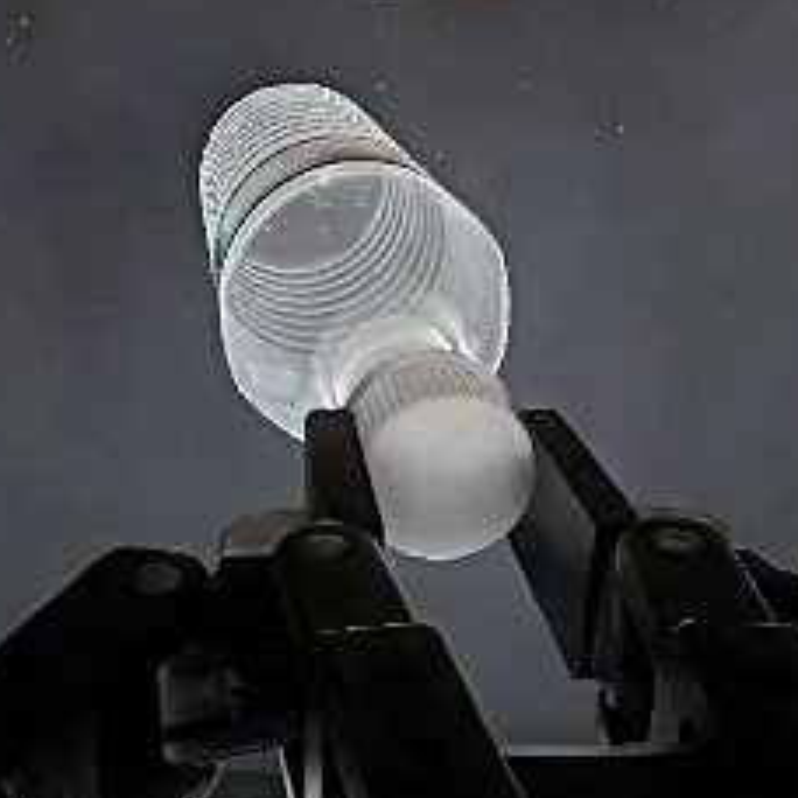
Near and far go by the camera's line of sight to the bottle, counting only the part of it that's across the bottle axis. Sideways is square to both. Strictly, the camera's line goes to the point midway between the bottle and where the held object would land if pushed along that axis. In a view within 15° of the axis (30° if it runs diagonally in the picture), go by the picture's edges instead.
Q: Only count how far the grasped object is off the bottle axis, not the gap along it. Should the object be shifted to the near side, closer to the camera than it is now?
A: No

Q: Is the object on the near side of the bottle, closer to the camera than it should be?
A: Yes

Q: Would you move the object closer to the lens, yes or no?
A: No
